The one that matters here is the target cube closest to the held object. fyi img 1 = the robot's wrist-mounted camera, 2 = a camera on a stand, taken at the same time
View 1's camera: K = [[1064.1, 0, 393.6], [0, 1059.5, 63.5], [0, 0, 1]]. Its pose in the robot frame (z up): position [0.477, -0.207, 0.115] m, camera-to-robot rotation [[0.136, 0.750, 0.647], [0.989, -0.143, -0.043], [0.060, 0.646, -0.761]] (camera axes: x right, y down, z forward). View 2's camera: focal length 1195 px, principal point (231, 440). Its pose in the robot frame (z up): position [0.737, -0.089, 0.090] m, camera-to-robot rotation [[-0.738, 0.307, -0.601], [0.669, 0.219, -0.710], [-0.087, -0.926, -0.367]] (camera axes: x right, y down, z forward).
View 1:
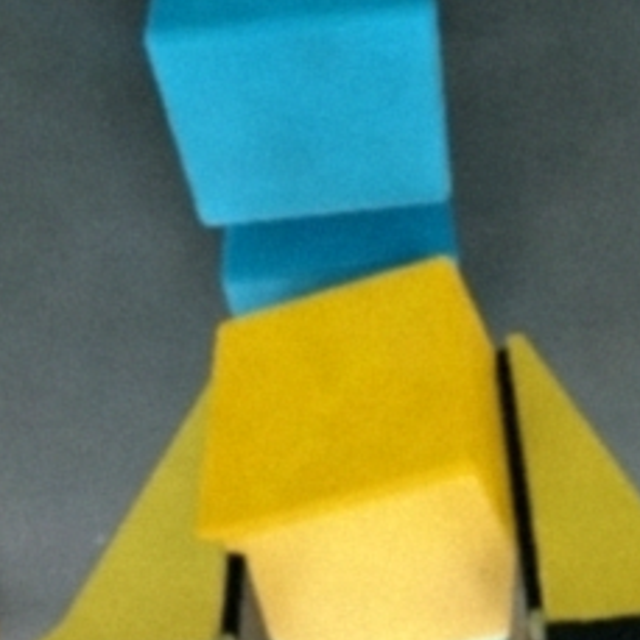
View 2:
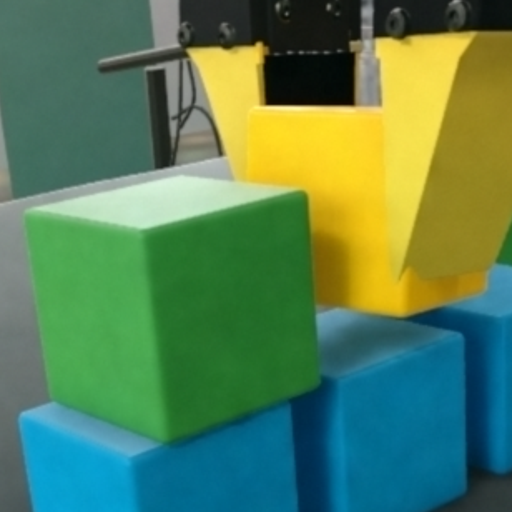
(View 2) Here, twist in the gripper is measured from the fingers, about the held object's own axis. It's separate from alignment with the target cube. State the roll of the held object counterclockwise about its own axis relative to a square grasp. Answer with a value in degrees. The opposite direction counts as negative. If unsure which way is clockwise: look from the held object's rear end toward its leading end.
16
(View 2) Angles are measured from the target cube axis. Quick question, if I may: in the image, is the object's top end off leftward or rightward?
It is off 6° rightward.
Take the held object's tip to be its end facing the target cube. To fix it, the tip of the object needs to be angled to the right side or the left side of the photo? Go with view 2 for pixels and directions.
It needs to be angled to the right side.
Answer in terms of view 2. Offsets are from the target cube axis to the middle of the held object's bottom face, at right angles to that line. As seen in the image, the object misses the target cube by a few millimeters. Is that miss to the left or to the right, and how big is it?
To the right, 5.0 mm
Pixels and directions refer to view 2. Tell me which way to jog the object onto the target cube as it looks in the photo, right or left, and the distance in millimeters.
Left, 5.0 millimeters
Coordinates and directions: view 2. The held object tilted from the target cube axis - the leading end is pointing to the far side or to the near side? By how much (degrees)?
6 degrees to the near side
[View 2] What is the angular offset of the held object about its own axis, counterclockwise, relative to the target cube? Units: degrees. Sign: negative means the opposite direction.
15
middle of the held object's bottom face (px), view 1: (374, 364)
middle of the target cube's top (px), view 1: (352, 337)
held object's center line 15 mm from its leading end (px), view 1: (379, 465)
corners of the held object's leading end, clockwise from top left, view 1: (216, 320), (448, 249), (521, 405), (311, 464)
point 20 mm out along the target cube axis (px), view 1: (357, 476)
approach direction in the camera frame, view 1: [-0.06, -0.65, 0.76]
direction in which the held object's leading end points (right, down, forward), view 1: [-0.05, -0.54, 0.84]
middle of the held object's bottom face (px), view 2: (367, 294)
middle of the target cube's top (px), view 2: (339, 339)
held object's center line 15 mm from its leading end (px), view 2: (371, 203)
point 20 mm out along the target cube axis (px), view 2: (333, 221)
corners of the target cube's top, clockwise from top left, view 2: (214, 346), (340, 305), (468, 332), (337, 381)
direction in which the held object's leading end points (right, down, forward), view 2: [-0.02, 0.96, 0.29]
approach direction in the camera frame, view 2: [0.09, 0.93, 0.37]
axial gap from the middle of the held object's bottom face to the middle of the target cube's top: 7.3 mm
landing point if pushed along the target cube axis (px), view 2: (369, 336)
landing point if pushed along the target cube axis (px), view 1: (372, 317)
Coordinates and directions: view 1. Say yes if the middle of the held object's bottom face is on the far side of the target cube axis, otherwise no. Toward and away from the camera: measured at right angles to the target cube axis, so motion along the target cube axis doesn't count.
no
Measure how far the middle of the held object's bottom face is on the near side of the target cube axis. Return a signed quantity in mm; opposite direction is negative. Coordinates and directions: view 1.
4.1
